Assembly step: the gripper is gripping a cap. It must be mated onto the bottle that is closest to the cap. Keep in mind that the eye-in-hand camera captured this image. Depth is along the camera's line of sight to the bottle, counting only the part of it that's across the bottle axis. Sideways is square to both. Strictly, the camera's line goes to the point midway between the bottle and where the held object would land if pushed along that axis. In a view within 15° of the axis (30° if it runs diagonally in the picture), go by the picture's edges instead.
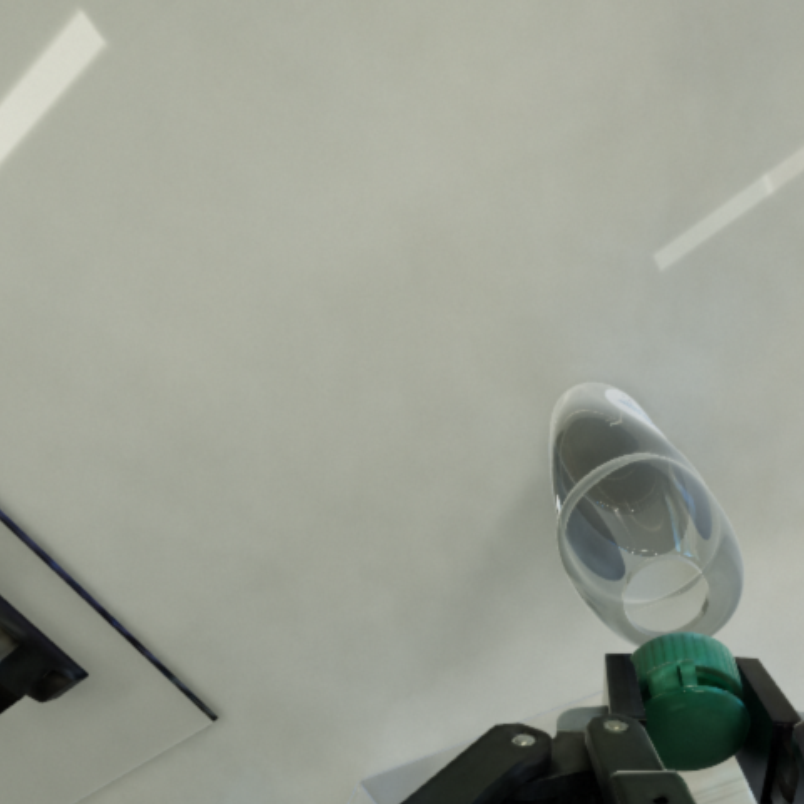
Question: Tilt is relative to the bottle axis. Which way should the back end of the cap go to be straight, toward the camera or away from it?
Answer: Toward the camera, by 10°.

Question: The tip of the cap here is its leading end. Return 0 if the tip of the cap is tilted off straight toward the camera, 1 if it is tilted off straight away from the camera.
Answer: 0

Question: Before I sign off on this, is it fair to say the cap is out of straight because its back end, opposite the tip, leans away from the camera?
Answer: Yes

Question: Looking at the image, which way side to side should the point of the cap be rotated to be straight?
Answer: Left

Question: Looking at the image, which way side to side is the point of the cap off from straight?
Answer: Right

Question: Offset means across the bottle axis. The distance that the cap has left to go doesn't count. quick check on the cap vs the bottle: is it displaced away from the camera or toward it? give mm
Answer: away from the camera, 15.1 mm

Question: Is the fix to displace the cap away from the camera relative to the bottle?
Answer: No

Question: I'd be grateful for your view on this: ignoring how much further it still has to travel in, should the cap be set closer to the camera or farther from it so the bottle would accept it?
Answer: closer
